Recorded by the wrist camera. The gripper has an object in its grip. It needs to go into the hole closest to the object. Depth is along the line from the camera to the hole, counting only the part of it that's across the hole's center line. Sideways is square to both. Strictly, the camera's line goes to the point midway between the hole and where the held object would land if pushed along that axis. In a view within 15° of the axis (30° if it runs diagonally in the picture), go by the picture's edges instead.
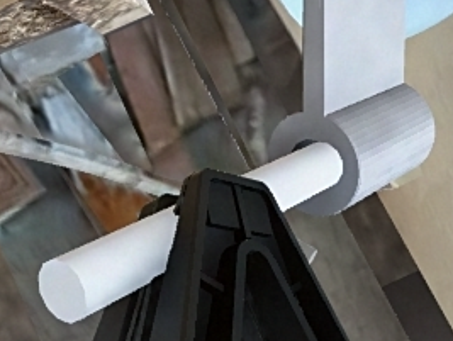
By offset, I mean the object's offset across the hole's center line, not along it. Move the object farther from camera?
Yes
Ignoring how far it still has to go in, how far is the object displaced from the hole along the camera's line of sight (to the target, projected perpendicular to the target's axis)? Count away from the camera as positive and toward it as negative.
-4 mm
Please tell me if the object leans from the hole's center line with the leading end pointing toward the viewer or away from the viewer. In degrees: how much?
1° away
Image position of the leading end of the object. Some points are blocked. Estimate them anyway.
(322,164)
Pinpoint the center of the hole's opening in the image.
(312,164)
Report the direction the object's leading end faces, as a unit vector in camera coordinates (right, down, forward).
[0.55, -0.24, 0.80]
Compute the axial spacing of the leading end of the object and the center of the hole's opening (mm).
3
